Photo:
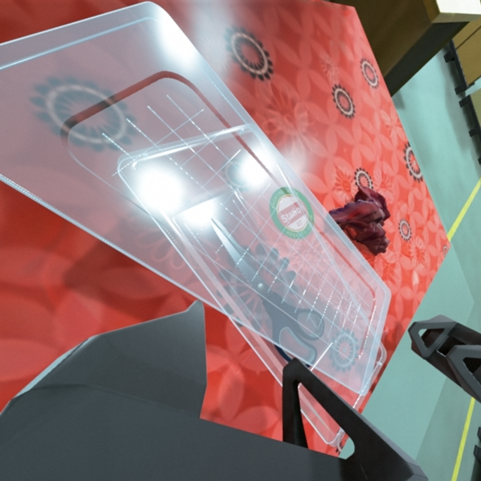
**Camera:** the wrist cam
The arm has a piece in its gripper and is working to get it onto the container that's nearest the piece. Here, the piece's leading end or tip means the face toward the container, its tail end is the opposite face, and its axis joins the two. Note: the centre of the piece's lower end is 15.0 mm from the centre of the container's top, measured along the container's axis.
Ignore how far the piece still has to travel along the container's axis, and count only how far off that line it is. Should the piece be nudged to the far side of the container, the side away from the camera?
Yes
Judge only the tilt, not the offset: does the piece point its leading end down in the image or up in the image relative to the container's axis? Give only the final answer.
Up
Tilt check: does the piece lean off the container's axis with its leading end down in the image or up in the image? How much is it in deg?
Up, 1.8 degrees
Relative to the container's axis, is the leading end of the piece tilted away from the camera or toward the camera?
Toward
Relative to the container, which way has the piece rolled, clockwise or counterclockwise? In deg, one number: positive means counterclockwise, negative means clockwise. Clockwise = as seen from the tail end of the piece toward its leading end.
19.7
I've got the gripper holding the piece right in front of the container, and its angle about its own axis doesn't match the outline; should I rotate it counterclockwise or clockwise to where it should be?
Rotate it 19.7° clockwise.
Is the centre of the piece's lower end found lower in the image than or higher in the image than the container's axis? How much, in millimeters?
Higher, 29 mm
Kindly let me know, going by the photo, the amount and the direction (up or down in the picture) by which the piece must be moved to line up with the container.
Down, 29 mm
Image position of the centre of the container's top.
[296, 289]
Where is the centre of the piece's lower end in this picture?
[285, 255]
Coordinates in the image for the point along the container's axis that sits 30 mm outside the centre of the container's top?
[319, 288]
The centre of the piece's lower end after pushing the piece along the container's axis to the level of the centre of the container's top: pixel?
[276, 259]
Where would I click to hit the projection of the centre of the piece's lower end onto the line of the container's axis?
[306, 288]
